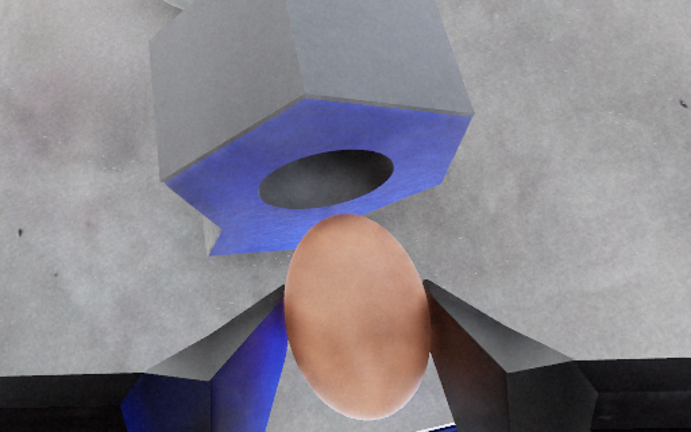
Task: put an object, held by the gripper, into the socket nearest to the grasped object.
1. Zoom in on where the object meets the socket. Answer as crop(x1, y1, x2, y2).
crop(130, 12, 550, 432)
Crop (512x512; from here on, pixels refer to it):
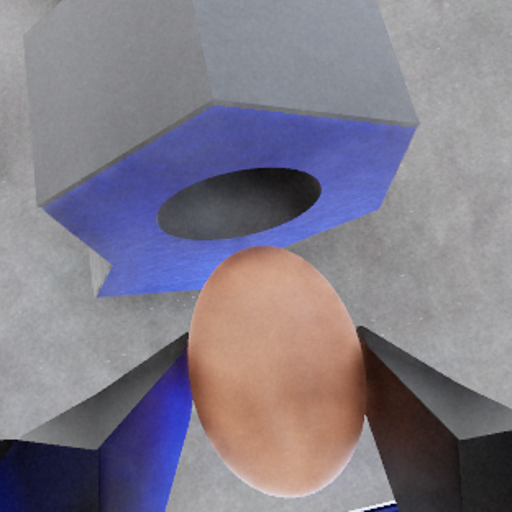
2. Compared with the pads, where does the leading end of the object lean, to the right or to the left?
Left
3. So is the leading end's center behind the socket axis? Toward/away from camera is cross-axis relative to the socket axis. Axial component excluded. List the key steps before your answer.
Leading end at (251, 250), socket at (240, 208)
Gap along the axis ≈ 15.5 mm
Pushed straight in, it lands at (240, 198)
Its miss has a component of 10.2 px toward the viewer
Scale that way ≈ 1.37 px/mm
Offset = 10.2 / 1.37 = 7.4 mm
Answer: No
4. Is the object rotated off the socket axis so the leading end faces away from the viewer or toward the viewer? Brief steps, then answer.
If it were straight, the object would be seen about 72° from end-on
It's seen about 70° from end-on
Its tail end leans 72 - 70 = 2° toward the viewer, so its leading end points away from the viewer
Answer: Away
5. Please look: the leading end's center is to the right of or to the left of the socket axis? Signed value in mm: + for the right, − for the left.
0.8
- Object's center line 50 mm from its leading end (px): (292, 444)
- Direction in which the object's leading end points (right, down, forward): [-0.20, -0.92, 0.34]
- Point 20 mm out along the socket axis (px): (253, 273)
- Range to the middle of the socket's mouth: 14.9 cm
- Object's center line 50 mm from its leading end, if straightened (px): (293, 443)
